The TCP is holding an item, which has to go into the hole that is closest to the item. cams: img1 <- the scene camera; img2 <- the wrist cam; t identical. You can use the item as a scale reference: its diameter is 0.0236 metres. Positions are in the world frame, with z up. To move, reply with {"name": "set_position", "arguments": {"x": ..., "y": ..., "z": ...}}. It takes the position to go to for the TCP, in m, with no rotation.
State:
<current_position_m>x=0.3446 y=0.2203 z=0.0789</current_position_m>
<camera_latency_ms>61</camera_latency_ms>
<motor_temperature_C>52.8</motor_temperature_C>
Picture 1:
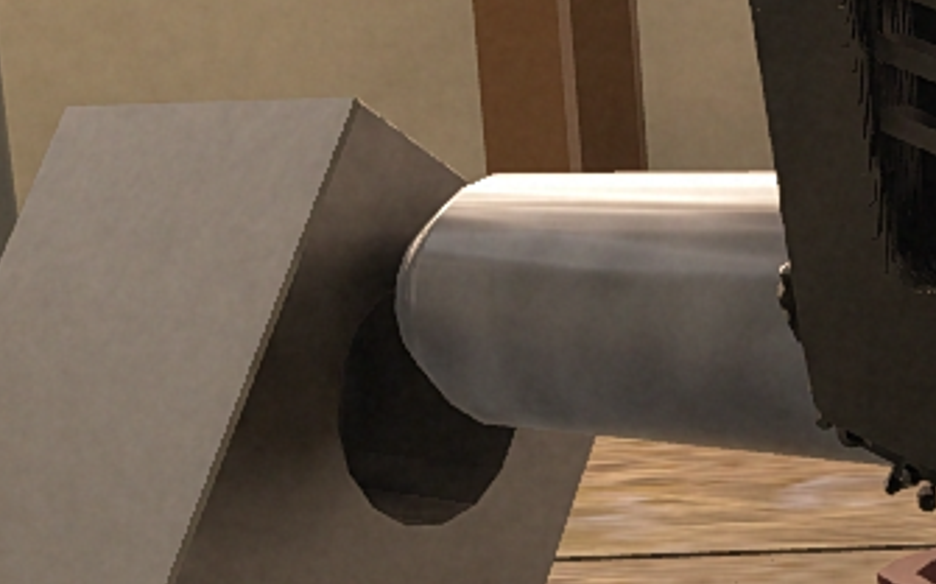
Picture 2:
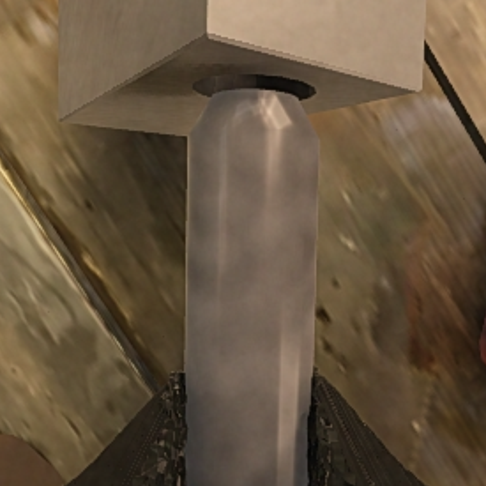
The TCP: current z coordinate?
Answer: 0.0789 m
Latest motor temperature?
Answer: 52.8 C
